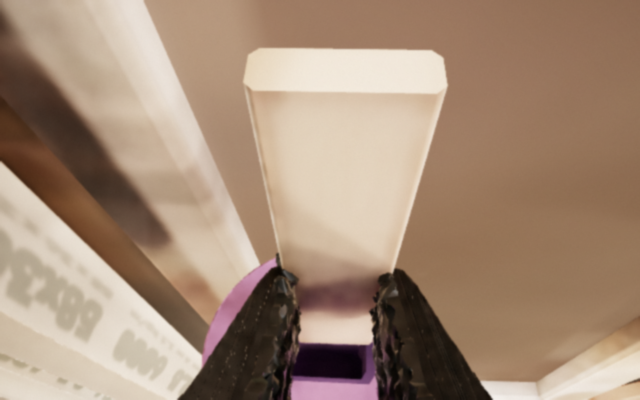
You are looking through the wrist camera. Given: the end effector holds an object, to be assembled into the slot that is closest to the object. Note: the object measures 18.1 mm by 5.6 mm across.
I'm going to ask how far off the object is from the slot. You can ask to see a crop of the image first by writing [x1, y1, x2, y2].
[200, 110, 490, 400]
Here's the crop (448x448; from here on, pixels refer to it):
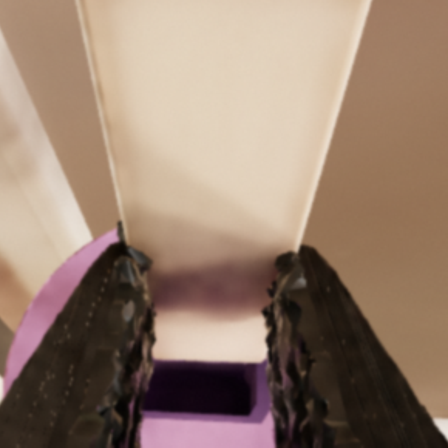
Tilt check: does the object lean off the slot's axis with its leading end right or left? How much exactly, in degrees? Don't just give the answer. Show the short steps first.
Leading end at [208, 342]
50 mm back along its center line: [214, 187]
If it were straight, that would be at [205, 187]
The difference has a component of 8.3 px right
At about 10.5 px/mm, that's 8.3 / 10.5 = 0.8 mm
Its back end leans asin(0.8 / 50) = 1° that way, so its leading end points left
Final answer: left, 1°
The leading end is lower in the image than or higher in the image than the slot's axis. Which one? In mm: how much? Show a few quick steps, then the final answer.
Leading end at [208, 342], slot at [184, 376]
Gap along the axis ≈ 11.2 mm
Pushed straight in, it lands at [208, 362]
Its miss has a component of 14.2 px up in the image
Scale that way ≈ 6.09 px/mm
Offset = 14.2 / 6.09 = 2.3 mm
Final answer: higher, 2.3 mm
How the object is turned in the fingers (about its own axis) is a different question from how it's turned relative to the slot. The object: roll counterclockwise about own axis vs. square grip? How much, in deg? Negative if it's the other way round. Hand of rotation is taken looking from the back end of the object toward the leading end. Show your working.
Across its leading end, its midline runs from [149, 340] to [266, 344]
Square in the fingers, that would run from [149, 341] to [266, 343]
So it's rolled about 1° clockwise
Final answer: -1
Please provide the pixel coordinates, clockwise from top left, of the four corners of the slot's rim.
[116, 339], [256, 345], [256, 416], [109, 409]
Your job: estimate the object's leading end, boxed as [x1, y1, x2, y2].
[149, 323, 267, 362]
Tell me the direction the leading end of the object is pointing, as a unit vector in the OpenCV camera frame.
[0.02, 0.54, 0.84]
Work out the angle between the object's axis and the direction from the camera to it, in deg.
16°
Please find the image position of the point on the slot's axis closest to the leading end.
[182, 357]
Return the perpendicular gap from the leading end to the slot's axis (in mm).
4.6 mm
